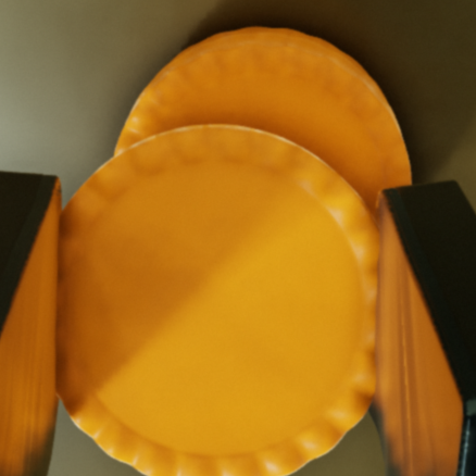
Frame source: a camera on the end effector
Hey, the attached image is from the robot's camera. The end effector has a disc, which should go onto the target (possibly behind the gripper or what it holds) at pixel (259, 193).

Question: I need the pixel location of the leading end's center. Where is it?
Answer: (214, 295)
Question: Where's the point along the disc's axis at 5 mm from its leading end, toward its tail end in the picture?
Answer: (215, 307)
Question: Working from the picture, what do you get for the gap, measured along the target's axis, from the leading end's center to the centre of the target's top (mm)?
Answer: 17.5
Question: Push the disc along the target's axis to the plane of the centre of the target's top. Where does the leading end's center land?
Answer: (224, 223)
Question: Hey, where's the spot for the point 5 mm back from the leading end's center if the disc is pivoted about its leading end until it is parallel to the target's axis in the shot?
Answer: (211, 320)
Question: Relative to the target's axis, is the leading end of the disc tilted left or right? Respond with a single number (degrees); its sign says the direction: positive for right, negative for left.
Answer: -3
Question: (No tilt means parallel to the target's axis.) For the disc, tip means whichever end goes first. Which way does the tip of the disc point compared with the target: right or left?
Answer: Left
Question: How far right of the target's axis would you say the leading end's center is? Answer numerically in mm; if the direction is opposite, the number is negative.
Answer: -3.3
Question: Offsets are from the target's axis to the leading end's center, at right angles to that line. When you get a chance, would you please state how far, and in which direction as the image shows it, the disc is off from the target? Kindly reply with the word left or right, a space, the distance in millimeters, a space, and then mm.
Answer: left 3.3 mm
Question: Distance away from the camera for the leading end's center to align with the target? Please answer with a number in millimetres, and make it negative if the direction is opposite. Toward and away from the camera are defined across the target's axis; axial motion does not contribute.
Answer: -3.9
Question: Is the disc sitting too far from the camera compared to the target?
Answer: Yes
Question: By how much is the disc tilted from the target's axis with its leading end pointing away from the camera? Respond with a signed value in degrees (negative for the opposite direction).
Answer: +15
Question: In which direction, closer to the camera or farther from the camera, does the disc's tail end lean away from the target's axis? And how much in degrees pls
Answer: 15 deg closer
